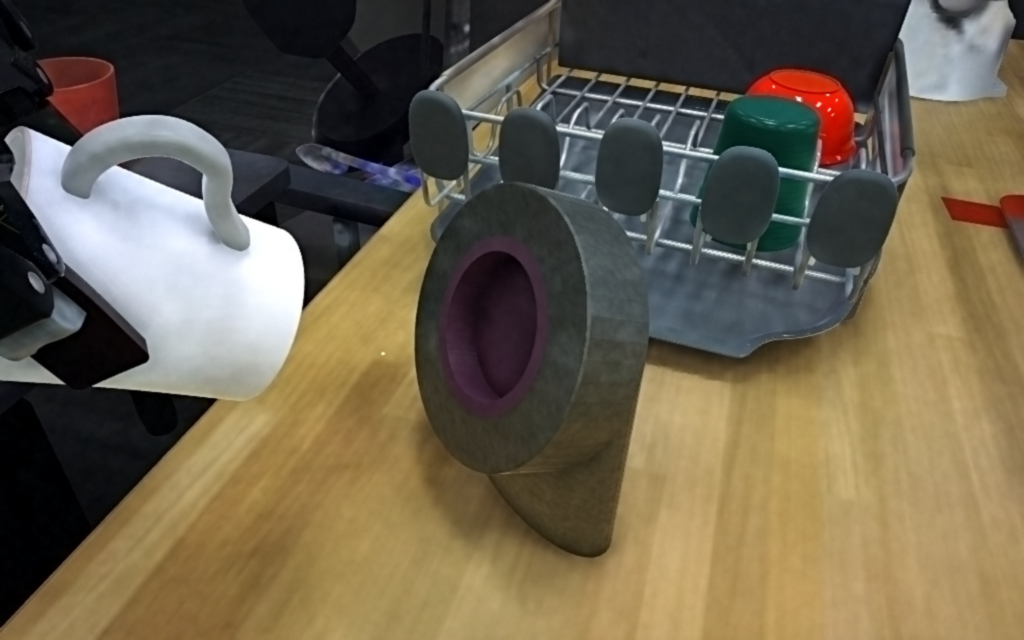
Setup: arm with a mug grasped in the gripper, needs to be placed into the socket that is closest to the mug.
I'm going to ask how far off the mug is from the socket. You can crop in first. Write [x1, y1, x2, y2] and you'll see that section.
[0, 0, 630, 630]
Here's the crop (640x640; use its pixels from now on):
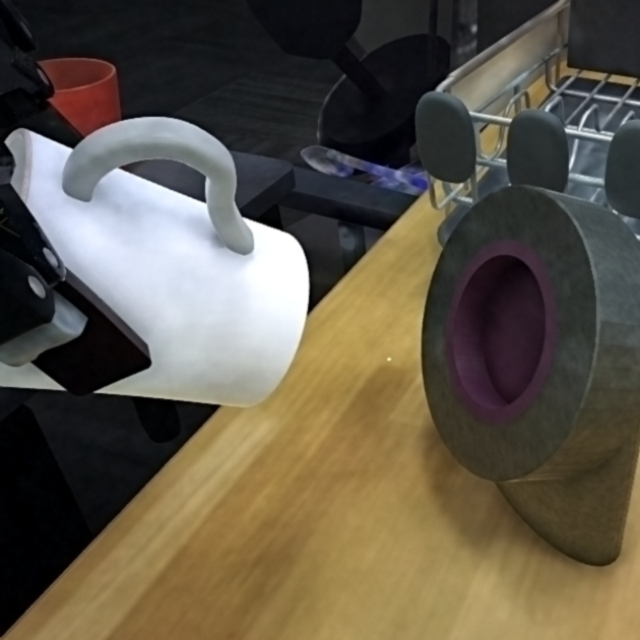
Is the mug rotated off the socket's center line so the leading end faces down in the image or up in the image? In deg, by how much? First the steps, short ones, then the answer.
Leading end at (261, 318)
50 mm back along its center line: (111, 284)
If it were straight, that would be at (102, 303)
The difference has a component of 19.7 px up in the image
At about 3.21 px/mm, that's 19.7 / 3.21 = 6.1 mm
Its tail end leans asin(6.1 / 50) = 7° that way, so its leading end points down in the image
=> Down, 7°
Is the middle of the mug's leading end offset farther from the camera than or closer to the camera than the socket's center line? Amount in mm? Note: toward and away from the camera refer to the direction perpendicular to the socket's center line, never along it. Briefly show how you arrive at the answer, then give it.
Leading end at (261, 318), socket at (495, 331)
Gap along the axis ≈ 96.9 mm
Pushed straight in, it lands at (484, 339)
Its miss has a component of 10.8 px farther from the camera
Scale that way ≈ 1.35 px/mm
Offset = 10.8 / 1.35 = 8.0 mm
=> Farther, 8.0 mm
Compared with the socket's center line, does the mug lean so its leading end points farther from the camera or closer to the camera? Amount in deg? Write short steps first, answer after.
If it were straight, the mug would be seen about 71° from end-on
It's seen about 64° from end-on
Its tail end leans 71 - 64 = 7° closer to the camera, so its leading end points farther from the camera
=> Farther, 7°
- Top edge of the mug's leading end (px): (280, 232)
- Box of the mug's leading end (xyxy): [219, 232, 310, 407]
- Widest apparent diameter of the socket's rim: 154 px
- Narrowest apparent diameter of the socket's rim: 91 px
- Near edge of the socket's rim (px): (544, 335)
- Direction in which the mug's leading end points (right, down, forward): [0.69, 0.20, 0.70]
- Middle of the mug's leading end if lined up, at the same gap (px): (270, 307)
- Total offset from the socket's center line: 9.0 mm
